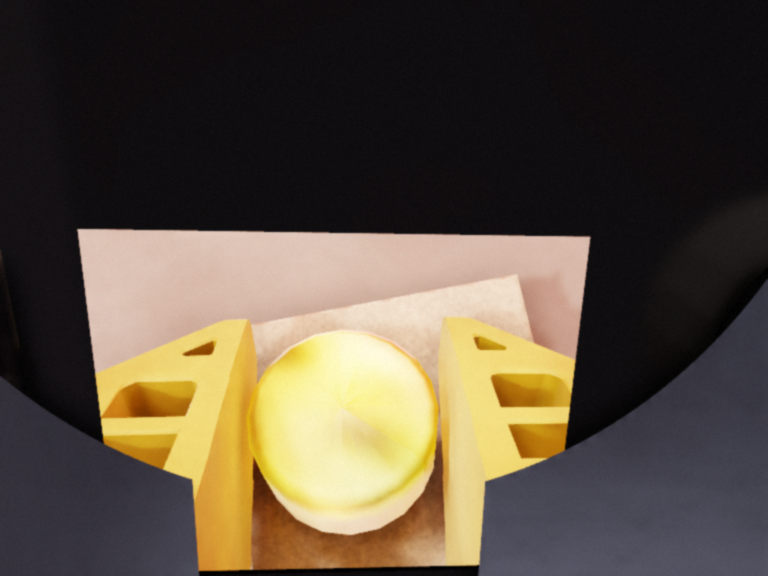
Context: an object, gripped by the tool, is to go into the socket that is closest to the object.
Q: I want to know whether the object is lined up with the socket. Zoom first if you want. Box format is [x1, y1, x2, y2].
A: [220, 236, 560, 576]
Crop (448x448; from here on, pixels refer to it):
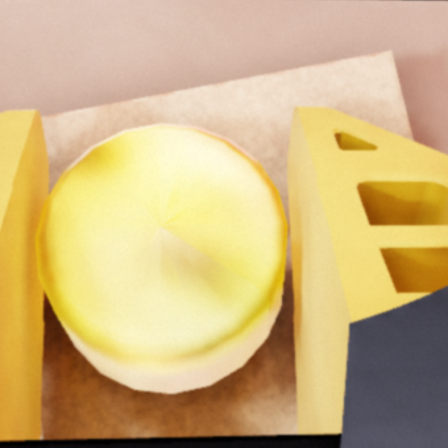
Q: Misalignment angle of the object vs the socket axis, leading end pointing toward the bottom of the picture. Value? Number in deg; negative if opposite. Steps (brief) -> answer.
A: Leading end at [170, 275]
10 mm back along its center line: [164, 248]
If it were straight, that would be at [164, 277]
The difference has a component of 28.7 px toward the top of the picture
At about 8.11 px/mm, that's 28.7 / 8.11 = 3.5 mm
Its back end leans asin(3.5 / 10) = 20° that way, so its leading end points toward the bottom of the picture
Final answer: +20
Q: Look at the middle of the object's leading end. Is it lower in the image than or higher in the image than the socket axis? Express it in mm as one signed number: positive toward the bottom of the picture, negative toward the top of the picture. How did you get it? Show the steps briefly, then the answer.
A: Leading end at [170, 275], socket at [175, 273]
Gap along the axis ≈ 7.7 mm
Pushed straight in, it lands at [174, 275]
Its miss has a component of 1.1 px toward the bottom of the picture
Scale that way ≈ 7.04 px/mm
Offset = 1.1 / 7.04 = 0.2 mm
Final answer: +0.2
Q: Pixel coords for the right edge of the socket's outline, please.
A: [285, 274]
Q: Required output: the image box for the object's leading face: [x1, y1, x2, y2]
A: [58, 175, 282, 391]
